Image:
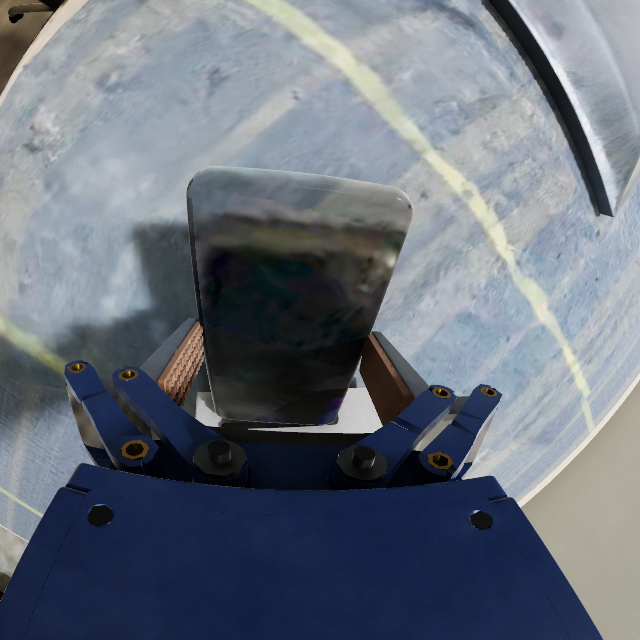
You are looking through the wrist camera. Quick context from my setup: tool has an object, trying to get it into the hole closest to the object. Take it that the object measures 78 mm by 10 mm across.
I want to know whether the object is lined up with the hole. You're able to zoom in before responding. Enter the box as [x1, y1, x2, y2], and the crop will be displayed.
[110, 100, 480, 470]
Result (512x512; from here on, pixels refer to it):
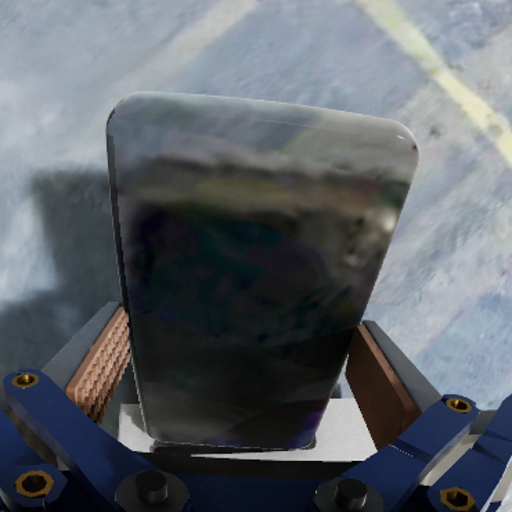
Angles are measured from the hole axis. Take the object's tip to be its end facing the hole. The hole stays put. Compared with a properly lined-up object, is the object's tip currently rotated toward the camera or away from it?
The tip is rotated 4° toward the camera.
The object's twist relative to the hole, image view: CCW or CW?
CW
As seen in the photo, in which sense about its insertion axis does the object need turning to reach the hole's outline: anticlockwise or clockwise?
anticlockwise
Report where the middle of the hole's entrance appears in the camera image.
(233, 440)
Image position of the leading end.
(228, 440)
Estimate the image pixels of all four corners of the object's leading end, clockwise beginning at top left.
(157, 426), (300, 435), (301, 451), (154, 442)
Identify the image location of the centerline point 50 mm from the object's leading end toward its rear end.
(234, 380)
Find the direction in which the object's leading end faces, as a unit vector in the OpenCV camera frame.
[-0.15, 0.70, 0.70]
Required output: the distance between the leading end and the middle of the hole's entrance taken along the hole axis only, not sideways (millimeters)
1.4 mm
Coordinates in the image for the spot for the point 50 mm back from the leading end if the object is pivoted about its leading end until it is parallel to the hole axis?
(234, 388)
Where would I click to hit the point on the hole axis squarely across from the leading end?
(233, 439)
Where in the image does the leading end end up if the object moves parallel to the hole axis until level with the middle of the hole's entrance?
(228, 441)
